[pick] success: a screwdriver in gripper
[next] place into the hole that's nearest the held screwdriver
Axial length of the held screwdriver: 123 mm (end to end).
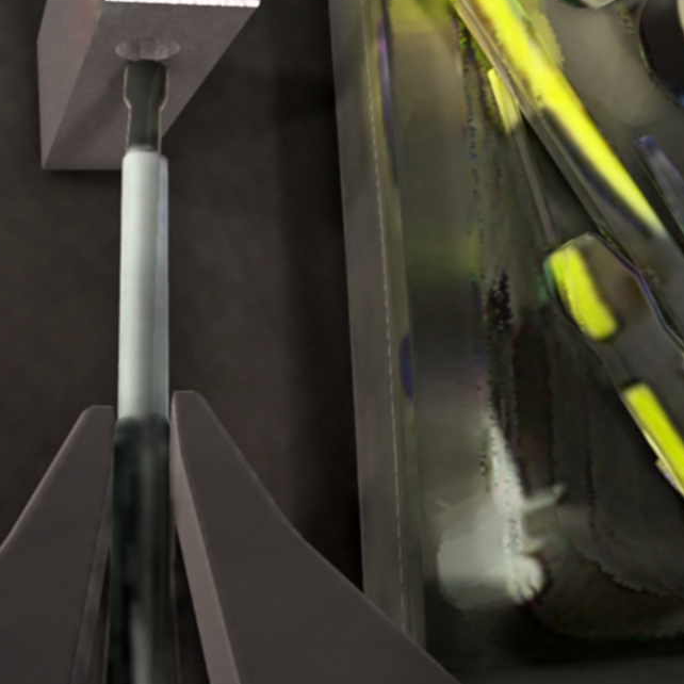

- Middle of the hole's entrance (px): (147, 49)
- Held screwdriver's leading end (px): (146, 67)
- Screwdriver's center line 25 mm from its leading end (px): (145, 233)
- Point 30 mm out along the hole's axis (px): (159, 268)
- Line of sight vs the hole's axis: 69 degrees
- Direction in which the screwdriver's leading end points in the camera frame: [0.00, -0.93, 0.36]
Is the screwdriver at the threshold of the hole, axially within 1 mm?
Yes
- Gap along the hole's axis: 1.0 mm
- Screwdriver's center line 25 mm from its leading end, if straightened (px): (156, 244)
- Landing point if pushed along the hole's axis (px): (146, 61)
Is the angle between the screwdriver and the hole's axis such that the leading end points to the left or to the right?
Right
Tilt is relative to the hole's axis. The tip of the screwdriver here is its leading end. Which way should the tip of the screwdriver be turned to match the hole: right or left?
Left
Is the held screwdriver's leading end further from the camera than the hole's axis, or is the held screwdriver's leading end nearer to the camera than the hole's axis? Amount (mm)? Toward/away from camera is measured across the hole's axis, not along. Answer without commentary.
4.4 mm further
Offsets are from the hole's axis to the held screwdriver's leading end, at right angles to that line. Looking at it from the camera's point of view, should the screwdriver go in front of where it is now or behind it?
front
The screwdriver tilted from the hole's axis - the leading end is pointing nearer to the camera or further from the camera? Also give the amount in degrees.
12 degrees further
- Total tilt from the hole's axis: 12 degrees
